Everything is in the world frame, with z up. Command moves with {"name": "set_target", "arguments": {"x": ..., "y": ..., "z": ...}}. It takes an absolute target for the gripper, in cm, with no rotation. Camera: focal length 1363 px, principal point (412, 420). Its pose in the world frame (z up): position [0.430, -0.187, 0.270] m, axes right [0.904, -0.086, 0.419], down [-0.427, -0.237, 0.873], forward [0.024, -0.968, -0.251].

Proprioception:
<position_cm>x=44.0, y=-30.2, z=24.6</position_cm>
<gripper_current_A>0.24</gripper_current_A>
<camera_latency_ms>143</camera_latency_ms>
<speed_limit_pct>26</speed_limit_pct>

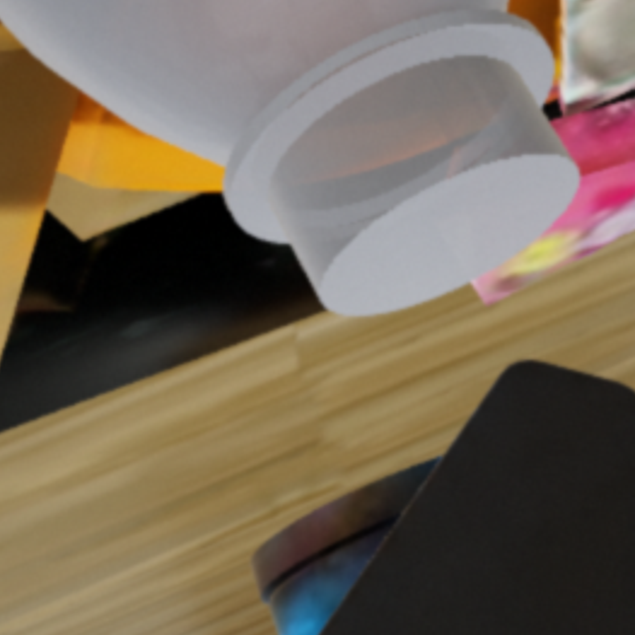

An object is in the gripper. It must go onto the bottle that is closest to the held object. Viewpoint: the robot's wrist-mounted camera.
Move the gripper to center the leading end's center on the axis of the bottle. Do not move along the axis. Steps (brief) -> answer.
Now at x=44.0, y=-30.2, z=24.6
Move by x=1.2, y=-0.1, z=0.0
x: 44.0 + 1.2 = 45.2
y: -30.2 - 0.1 = -30.3
z: 24.6 + 0.0 = 24.6
Answer: {"name": "set_target", "arguments": {"x": 45.2, "y": -30.3, "z": 24.6}}
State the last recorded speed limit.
26%
